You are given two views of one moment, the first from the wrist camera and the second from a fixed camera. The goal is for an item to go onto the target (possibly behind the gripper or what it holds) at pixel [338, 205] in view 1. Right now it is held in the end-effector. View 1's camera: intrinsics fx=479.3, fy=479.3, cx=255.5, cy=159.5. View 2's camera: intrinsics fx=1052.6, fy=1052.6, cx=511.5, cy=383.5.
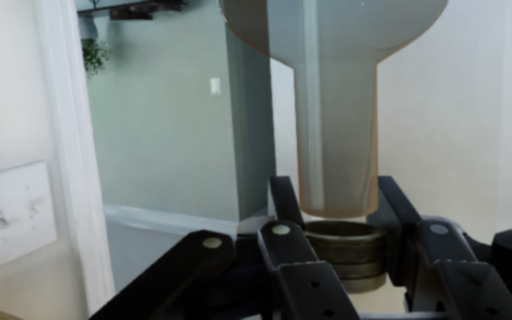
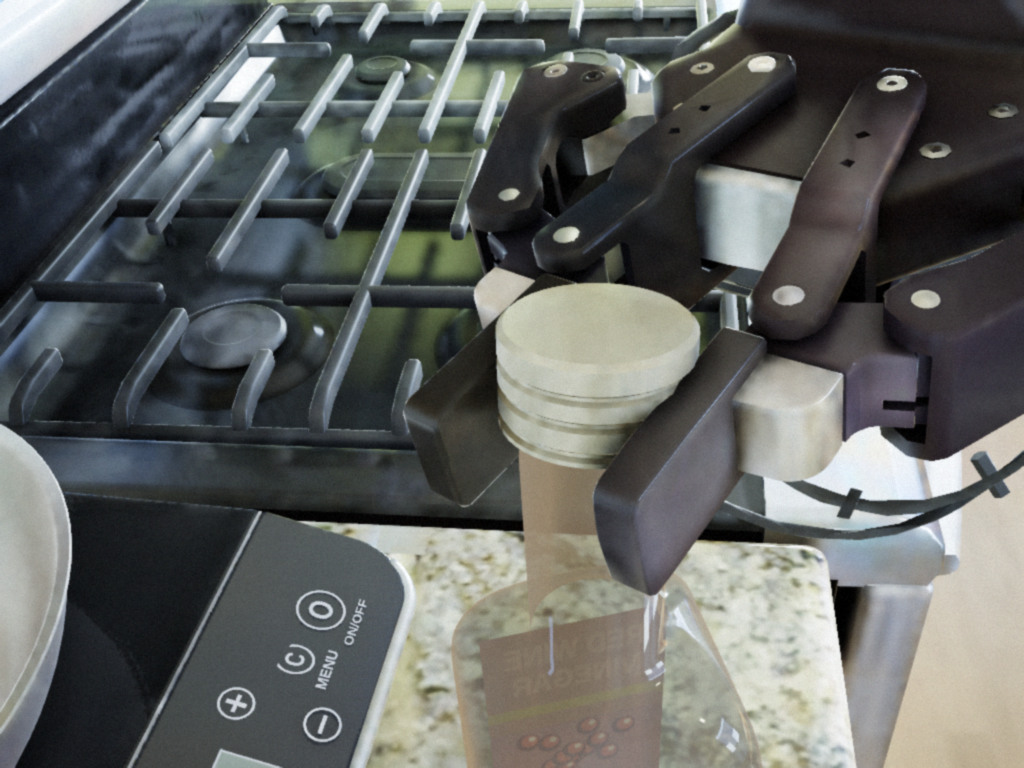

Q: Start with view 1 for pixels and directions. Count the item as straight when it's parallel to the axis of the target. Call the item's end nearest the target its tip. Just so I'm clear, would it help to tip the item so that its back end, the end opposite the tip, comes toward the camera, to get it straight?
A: No
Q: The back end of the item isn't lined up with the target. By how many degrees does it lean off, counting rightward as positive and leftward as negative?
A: -3°
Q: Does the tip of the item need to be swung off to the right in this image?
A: No.
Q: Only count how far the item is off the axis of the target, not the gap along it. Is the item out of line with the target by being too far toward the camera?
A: Yes
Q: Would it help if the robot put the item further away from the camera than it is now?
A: Yes
